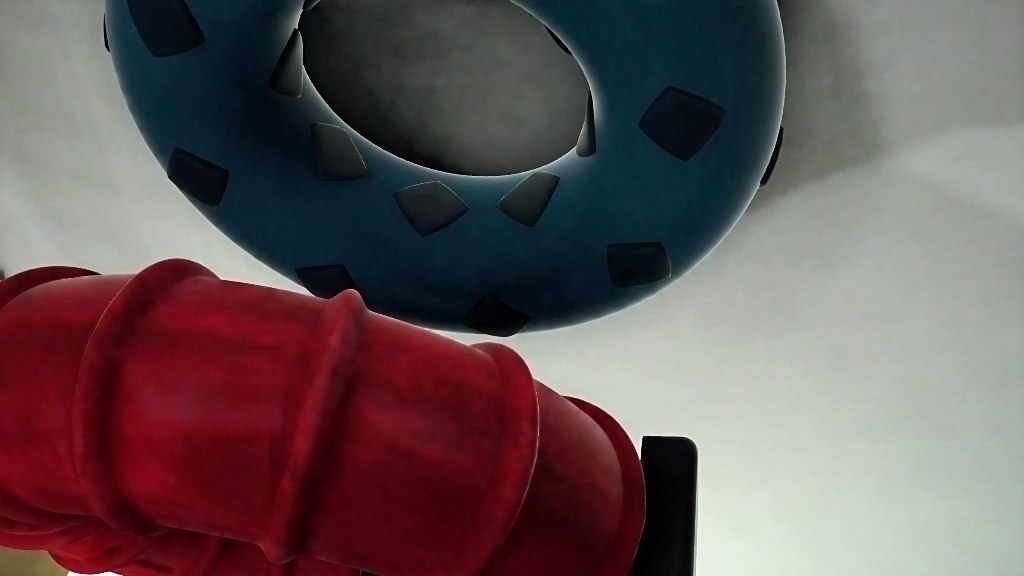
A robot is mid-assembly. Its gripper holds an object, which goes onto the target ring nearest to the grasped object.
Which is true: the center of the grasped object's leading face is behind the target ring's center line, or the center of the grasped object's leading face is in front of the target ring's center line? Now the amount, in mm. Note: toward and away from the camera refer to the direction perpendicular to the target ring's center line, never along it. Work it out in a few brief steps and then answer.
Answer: Leading end at (327, 391), target ring at (416, 157)
Gap along the axis ≈ 24.0 mm
Pushed straight on, it lands at (371, 264)
Its miss has a component of 115.9 px away from the viewer
Scale that way ≈ 4.54 px/mm
Offset = 115.9 / 4.54 = 25.5 mm
So: 25.5 mm behind
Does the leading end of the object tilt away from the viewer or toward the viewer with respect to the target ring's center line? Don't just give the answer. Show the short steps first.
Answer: If it were straight, the object would be seen about 59° from end-on
It's seen about 73° from end-on
Its rear end leans 73 - 59 = 14° away from the viewer, so its leading end points toward the viewer
So: toward
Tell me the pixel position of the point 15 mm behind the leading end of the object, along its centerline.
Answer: (298, 494)
